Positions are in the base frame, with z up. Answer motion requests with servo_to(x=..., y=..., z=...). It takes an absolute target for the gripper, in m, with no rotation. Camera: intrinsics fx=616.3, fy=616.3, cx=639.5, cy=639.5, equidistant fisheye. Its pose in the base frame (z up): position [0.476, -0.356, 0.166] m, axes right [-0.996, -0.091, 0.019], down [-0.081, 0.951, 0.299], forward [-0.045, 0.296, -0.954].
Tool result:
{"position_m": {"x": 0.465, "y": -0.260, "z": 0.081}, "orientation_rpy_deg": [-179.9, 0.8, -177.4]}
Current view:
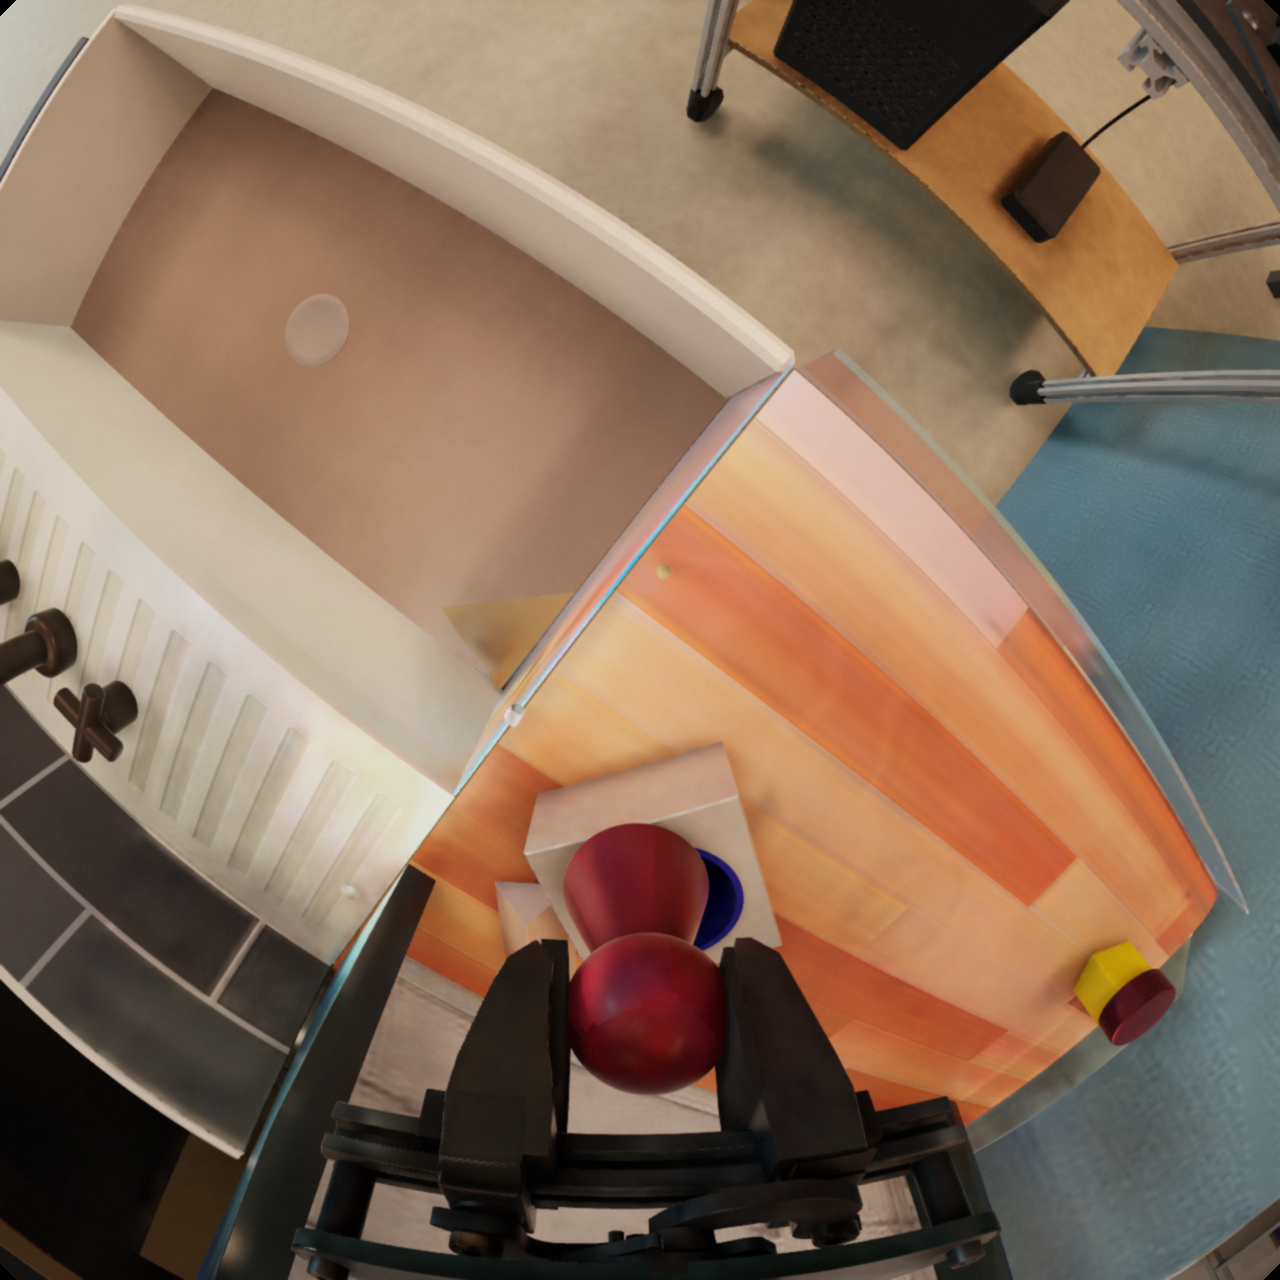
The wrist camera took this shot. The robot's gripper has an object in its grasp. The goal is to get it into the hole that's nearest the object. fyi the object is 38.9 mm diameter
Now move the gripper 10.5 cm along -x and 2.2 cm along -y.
servo_to(x=0.360, y=-0.282, z=0.081)
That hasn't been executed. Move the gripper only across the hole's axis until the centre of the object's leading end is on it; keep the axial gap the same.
servo_to(x=0.456, y=-0.249, z=0.081)
